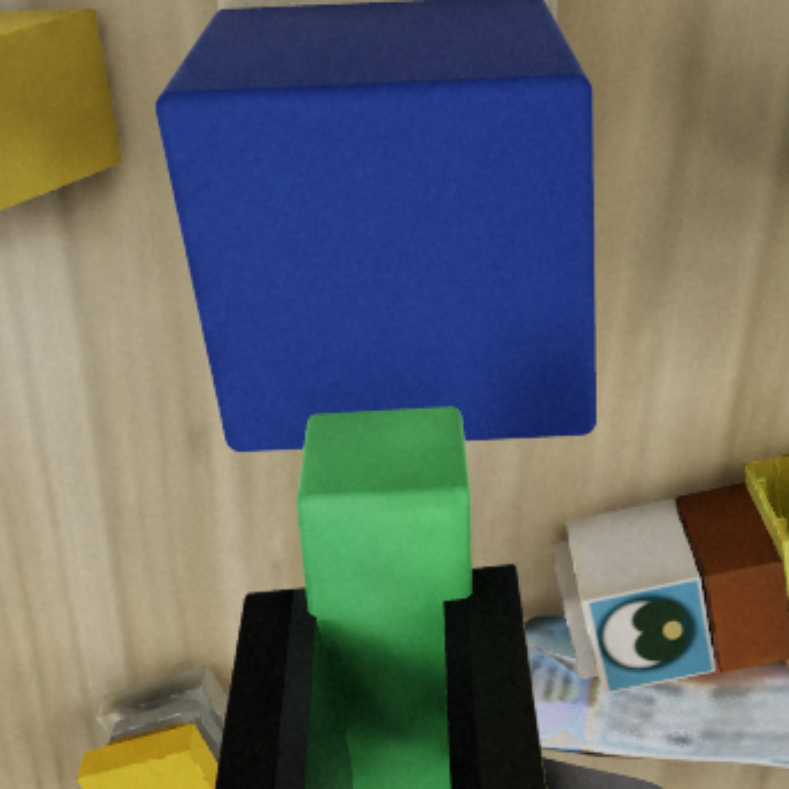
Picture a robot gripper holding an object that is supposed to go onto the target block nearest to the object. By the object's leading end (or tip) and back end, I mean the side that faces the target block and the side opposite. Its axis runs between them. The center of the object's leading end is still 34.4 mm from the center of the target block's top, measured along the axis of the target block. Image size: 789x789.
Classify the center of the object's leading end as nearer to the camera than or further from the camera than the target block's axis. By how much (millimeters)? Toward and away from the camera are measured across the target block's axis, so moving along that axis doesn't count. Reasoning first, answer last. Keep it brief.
Leading end at (395, 593), target block at (394, 285)
Gap along the axis ≈ 34.4 mm
Pushed straight on, it lands at (392, 427)
Its miss has a component of 142.2 px further from the camera
Scale that way ≈ 6.58 px/mm
Offset = 142.2 / 6.58 = 21.6 mm
So: further, 21.6 mm

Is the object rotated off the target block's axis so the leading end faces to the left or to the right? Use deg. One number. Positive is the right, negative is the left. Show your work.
Leading end at (395, 593)
10 mm back along its center line: (395, 656)
If it were straight, that would be at (396, 656)
The difference has a component of 0.4 px to the left
At about 9.6 px/mm, that's 0.4 / 9.6 = 0.0 mm
Its back end leans asin(0.0 / 10) = 0° that way
So: 0

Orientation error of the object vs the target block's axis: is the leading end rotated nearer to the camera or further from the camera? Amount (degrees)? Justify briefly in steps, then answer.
If it were straight, the object would be seen about 41° from end-on
It's seen about 40° from end-on
Its back end leans 41 - 40 = 1° nearer to the camera, so its leading end points further from the camera
So: further, 1°

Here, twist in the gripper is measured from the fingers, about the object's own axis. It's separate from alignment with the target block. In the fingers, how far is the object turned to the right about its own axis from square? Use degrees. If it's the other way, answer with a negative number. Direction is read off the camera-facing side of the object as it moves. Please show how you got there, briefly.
Across its leading end, its midline runs from (324, 596) to (465, 589)
Square in the fingers, that would run from (325, 601) to (465, 585)
So it's rolled about 5° to the right
So: 5

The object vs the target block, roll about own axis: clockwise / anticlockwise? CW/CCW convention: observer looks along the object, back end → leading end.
clockwise

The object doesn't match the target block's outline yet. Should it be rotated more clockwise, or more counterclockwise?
It should be rotated more counterclockwise.
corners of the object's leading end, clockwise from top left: (304, 410), (460, 402), (469, 743), (341, 750)
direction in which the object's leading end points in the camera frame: [-0.04, -0.51, 0.86]
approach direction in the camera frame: [-0.04, -0.51, 0.86]
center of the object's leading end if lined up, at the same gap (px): (398, 430)
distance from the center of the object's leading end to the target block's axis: 21.6 mm
